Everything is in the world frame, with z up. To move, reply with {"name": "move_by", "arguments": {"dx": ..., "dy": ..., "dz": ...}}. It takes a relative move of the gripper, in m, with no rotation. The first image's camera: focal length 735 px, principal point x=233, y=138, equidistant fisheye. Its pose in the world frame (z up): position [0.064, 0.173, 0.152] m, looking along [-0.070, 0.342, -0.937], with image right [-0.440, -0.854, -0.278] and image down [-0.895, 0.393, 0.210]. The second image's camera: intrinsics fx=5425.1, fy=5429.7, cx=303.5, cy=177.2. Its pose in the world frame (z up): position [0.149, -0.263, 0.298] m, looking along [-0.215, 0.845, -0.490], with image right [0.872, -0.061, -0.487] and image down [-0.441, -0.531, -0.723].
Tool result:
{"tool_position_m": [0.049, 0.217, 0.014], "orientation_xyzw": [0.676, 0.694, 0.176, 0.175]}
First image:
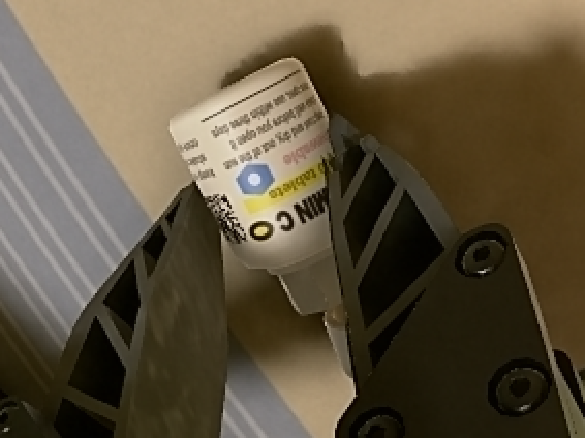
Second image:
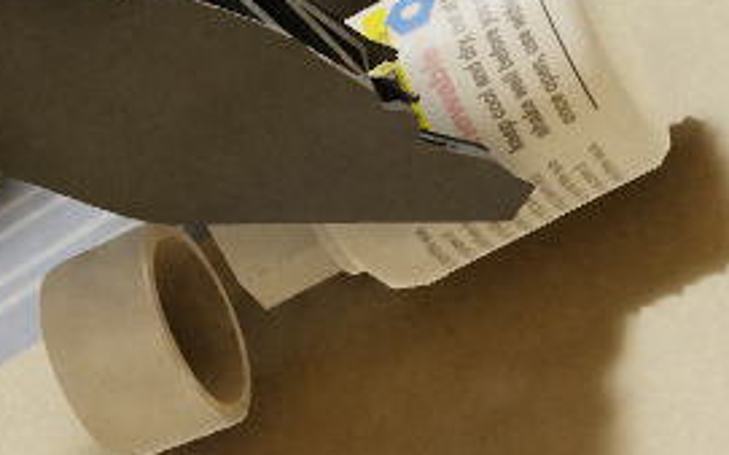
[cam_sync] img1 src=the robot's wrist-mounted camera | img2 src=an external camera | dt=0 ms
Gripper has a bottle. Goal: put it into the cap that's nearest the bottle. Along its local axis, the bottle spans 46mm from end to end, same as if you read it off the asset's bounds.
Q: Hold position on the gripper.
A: {"name": "move_by", "arguments": {"dx": 0.000, "dy": 0.000, "dz": 0.000}}

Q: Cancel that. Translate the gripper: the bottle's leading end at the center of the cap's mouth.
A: {"name": "move_by", "arguments": {"dx": -0.007, "dy": -0.006, "dz": -0.004}}

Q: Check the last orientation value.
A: [0.676, 0.694, 0.176, 0.175]
